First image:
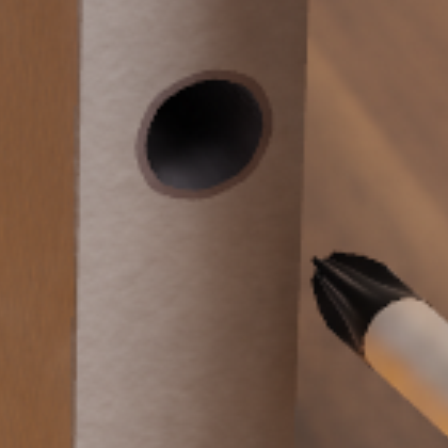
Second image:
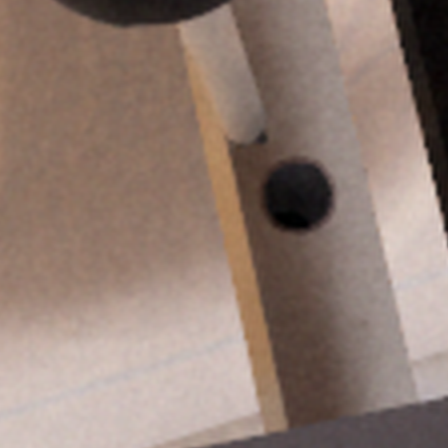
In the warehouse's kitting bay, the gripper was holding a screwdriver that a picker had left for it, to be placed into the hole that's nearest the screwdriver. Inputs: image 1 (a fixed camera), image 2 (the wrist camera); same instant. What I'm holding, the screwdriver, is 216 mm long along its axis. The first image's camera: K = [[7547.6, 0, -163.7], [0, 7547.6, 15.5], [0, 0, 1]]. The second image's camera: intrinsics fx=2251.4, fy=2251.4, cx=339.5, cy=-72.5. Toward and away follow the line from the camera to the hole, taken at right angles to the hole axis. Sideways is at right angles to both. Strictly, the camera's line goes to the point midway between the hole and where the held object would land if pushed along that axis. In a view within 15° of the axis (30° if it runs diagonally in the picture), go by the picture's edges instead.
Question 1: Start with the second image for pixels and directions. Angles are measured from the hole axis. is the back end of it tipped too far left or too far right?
left

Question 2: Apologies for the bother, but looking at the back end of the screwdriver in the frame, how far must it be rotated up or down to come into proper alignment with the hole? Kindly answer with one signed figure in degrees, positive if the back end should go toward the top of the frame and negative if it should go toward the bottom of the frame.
+2°

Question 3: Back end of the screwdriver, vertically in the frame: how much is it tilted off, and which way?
2°, down

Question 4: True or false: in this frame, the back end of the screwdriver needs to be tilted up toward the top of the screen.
True

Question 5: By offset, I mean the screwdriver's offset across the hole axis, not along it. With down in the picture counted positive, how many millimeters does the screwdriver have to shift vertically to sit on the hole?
5 mm

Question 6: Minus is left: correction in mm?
7 mm
